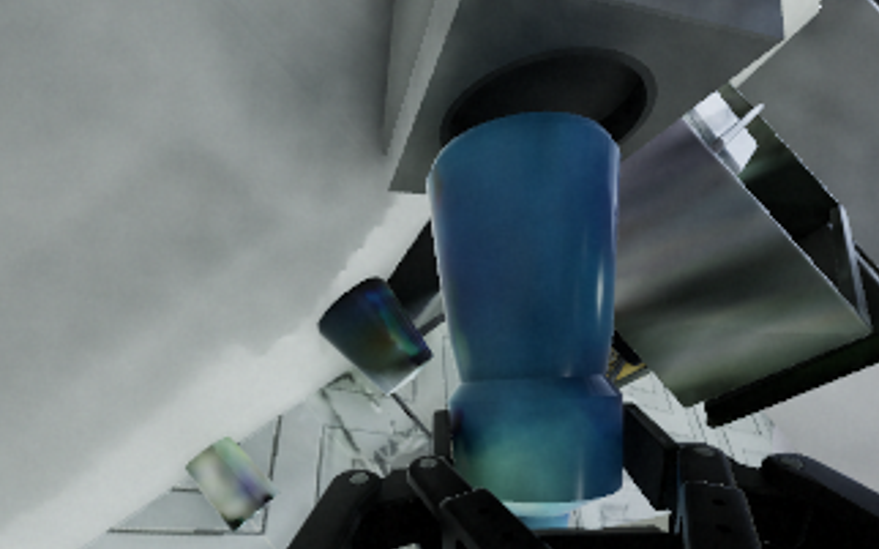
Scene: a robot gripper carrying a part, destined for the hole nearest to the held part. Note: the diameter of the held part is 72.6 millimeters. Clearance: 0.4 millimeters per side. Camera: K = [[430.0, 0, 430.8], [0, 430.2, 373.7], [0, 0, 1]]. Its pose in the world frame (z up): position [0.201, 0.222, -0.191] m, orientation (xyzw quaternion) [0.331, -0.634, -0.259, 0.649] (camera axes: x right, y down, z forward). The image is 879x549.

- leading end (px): [518, 166]
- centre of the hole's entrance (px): [542, 128]
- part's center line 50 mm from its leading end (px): [525, 293]
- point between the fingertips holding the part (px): [530, 424]
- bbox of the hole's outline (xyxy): [448, 55, 647, 176]
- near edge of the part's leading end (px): [511, 113]
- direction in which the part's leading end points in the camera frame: [-0.05, -1.00, 0.03]
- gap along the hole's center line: 14 mm
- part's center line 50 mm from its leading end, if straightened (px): [526, 293]
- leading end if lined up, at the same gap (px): [544, 163]

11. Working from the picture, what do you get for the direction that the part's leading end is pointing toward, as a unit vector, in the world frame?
[0.05, -0.61, -0.79]

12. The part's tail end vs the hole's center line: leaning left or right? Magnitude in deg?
left, 1°

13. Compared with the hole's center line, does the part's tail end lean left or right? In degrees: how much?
left, 1°

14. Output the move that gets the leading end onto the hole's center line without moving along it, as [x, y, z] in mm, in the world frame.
[1.6, -7.8, 6.0]

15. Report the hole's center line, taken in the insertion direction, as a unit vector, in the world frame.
[0.04, -0.61, -0.79]
